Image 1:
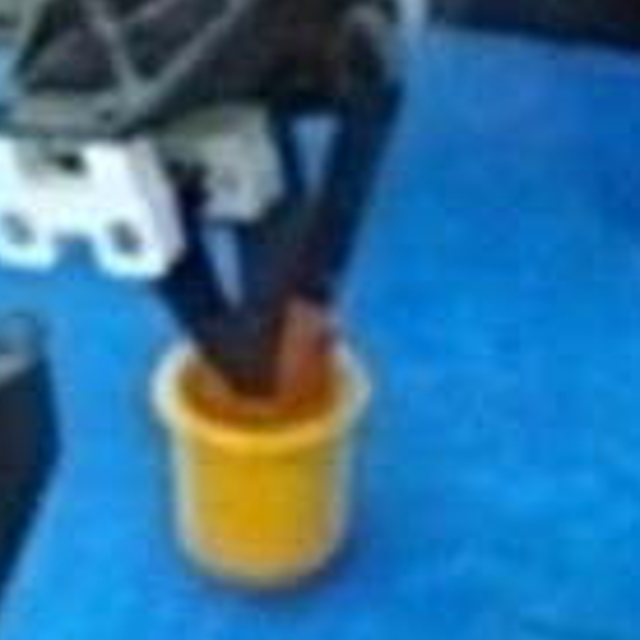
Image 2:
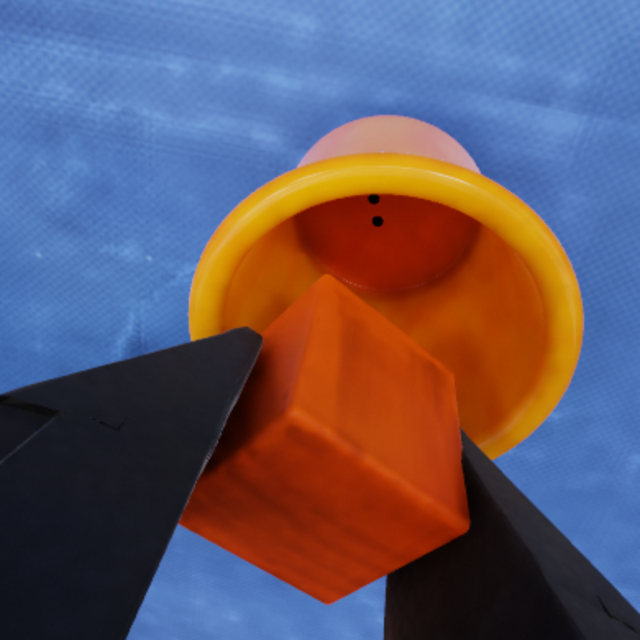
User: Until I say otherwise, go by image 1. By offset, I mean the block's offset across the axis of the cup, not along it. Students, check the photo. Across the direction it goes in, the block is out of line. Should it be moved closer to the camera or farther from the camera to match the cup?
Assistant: Farther
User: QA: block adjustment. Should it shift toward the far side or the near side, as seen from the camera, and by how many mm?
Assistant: Far side, 7 mm
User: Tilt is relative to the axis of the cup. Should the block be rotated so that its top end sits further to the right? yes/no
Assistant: no
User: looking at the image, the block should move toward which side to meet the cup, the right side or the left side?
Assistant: the left side
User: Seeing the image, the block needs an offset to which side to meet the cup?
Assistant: The left
